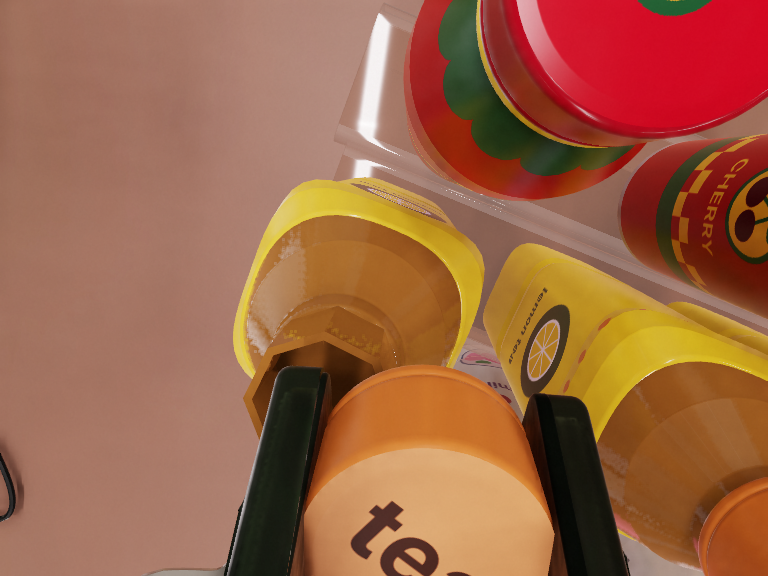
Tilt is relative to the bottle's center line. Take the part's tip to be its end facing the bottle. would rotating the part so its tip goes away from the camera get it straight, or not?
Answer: yes

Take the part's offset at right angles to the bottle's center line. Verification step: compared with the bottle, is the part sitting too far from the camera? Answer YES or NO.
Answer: YES

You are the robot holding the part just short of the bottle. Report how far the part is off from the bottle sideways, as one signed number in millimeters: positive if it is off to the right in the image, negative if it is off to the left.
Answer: +17.4 mm
